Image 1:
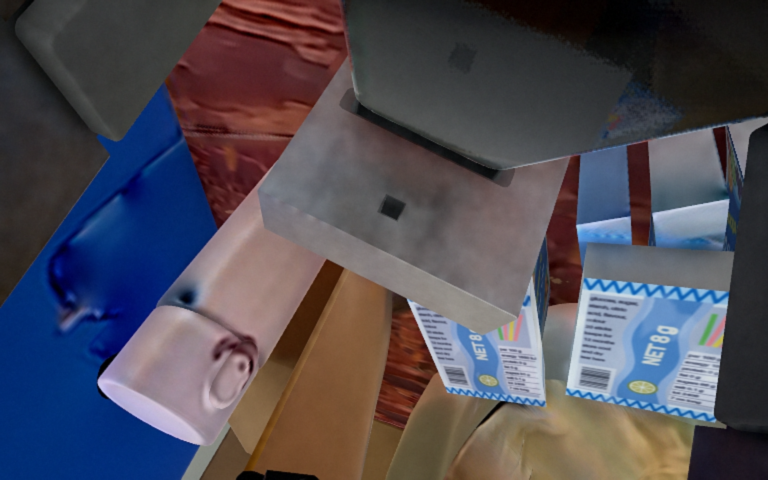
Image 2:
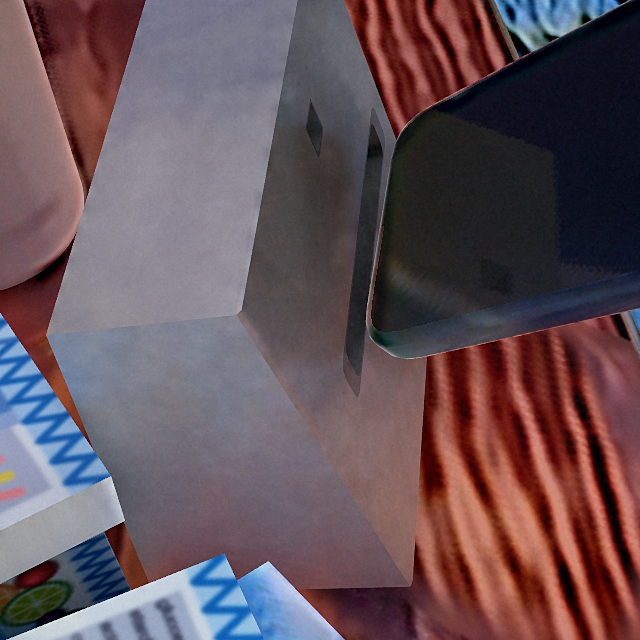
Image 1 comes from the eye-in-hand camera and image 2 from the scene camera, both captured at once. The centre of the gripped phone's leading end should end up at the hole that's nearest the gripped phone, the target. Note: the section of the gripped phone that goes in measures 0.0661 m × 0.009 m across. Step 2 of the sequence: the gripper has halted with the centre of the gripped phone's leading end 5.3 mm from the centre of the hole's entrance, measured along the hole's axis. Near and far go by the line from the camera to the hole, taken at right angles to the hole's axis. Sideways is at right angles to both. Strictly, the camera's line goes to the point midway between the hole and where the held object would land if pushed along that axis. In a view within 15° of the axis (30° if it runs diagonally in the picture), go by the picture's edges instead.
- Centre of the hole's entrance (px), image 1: [427, 136]
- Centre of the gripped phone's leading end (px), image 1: [431, 129]
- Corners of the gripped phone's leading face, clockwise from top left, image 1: [374, 89], [496, 149], [487, 168], [365, 109]
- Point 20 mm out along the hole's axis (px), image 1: [441, 106]
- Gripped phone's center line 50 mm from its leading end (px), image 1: [459, 95]
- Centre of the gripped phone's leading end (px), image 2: [388, 239]
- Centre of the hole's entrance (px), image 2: [365, 242]
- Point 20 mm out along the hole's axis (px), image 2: [452, 231]
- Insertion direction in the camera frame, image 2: [-0.94, 0.10, 0.32]
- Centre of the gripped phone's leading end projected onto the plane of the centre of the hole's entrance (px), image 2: [365, 242]
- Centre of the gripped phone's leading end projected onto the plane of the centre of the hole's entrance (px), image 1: [428, 137]
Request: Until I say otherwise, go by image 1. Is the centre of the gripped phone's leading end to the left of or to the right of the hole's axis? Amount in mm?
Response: 0 mm
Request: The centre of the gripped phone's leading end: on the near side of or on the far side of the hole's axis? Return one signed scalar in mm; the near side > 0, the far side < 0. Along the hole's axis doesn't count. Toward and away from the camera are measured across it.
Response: 0
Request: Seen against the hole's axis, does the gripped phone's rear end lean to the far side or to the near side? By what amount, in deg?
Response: Near side, 25°
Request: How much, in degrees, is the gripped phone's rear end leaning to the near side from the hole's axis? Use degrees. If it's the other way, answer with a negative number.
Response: 25
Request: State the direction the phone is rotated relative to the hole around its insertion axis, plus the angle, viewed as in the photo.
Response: counterclockwise, 2°
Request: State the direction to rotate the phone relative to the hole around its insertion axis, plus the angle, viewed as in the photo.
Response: clockwise, 2°
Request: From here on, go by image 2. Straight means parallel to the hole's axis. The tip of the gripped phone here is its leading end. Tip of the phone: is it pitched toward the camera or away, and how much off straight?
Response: Away, 22°
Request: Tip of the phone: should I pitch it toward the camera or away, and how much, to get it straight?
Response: Toward, 22°
